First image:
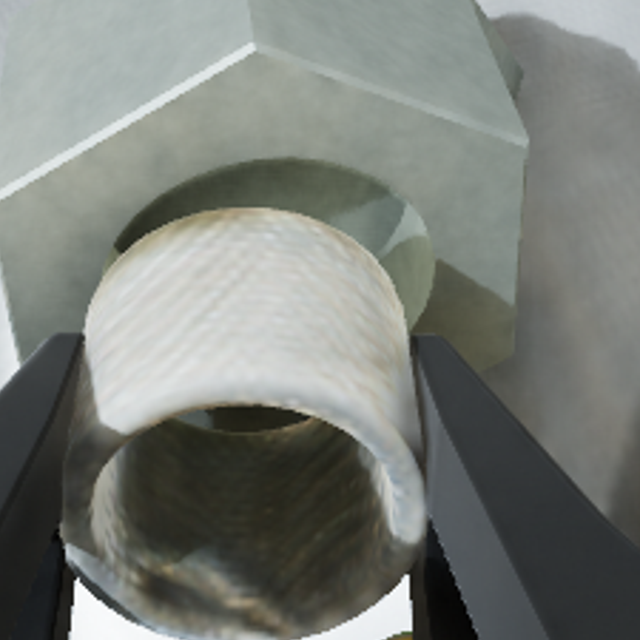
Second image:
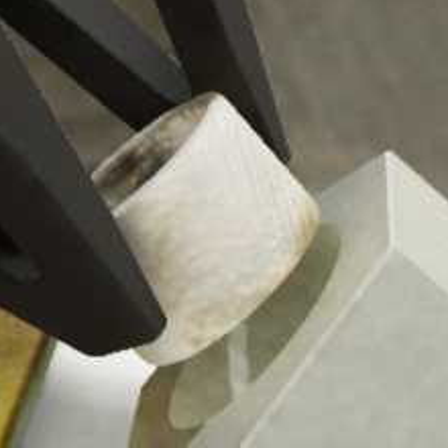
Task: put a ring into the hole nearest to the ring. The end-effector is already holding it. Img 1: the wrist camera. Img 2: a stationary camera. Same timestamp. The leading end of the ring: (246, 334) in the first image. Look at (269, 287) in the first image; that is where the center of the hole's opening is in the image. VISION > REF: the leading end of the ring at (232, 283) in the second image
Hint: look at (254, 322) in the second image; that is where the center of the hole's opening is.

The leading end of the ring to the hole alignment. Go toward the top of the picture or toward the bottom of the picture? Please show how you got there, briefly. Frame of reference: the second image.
Leading end at (232, 283), hole at (254, 322)
Gap along the axis ≈ 5.0 mm
Pushed straight in, it lands at (261, 307)
Its miss has a component of 16.2 px toward the top of the picture
Scale that way ≈ 7.94 px/mm
Offset = 16.2 / 7.94 = 2.0 mm
Final answer: down
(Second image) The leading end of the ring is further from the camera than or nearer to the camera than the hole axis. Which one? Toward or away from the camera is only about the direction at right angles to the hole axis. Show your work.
The second image: leading end at (232, 283), hole at (254, 322)
The first image: leading end at (246, 334), hole at (269, 287)
Let g be the gap along the axis, d the offset away from the second image's camera, and s the offset downward in the second image
s ≈ -2.0 mm
In the second image it looks 5.3 mm out along the axis: 0.96 g + 0.29 d = 5.3
In the first image it looks -2.7 mm across the axis (right is positive): -0.63 d + 0.78 s = -2.7
Solving: g = 5.0 mm, d = 1.8 mm
Final answer: further
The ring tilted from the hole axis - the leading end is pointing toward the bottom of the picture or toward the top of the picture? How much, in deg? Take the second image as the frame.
down, 8°
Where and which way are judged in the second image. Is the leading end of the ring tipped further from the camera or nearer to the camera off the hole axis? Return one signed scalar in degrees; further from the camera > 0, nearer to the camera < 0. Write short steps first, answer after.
Leading end at (232, 283)
20 mm back along its center line: (130, 169)
If it were straight, that would be at (114, 184)
The difference has a component of 0.9 px nearer to the camera
At about 1.4 px/mm, that's 0.9 / 1.4 = 0.6 mm
Its back end leans asin(0.6 / 20) = 2° that way, so its leading end points further from the camera
Final answer: 2
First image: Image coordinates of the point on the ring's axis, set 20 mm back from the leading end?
(243, 521)
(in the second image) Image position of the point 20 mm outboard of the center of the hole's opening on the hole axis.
(136, 224)
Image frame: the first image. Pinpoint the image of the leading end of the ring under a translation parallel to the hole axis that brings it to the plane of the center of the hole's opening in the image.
(241, 292)
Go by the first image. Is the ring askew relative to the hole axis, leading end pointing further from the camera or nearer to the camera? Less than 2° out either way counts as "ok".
further
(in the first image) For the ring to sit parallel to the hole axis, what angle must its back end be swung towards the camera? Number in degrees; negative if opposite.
-6
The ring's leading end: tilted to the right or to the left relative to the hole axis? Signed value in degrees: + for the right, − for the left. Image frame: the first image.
5
